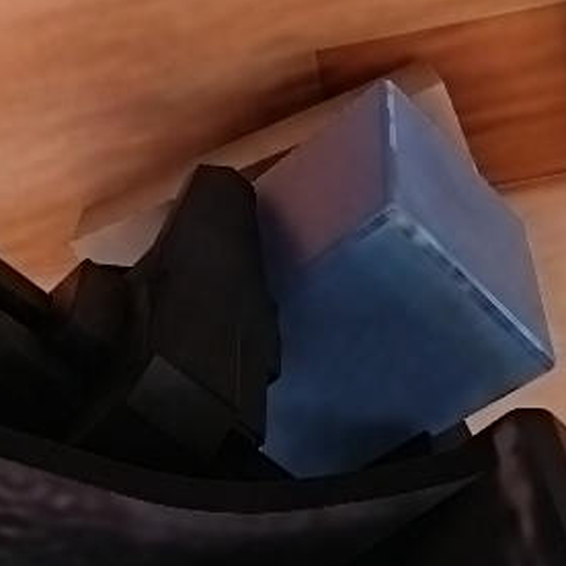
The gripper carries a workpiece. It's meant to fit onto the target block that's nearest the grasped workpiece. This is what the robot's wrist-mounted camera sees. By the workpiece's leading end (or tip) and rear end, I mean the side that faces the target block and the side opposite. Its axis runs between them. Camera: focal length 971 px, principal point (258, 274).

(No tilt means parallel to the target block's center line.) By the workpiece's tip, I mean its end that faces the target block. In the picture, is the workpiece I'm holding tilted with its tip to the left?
No
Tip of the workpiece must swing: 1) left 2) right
1
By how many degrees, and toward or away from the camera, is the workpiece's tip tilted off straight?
11 degrees, toward the camera.
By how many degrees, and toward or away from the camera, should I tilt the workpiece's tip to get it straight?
11 degrees, away from the camera.
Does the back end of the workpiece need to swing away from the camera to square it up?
No
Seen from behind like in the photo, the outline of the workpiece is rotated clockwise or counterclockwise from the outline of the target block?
counterclockwise
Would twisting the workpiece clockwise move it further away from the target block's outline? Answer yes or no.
No
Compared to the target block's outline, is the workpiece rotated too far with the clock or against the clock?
against
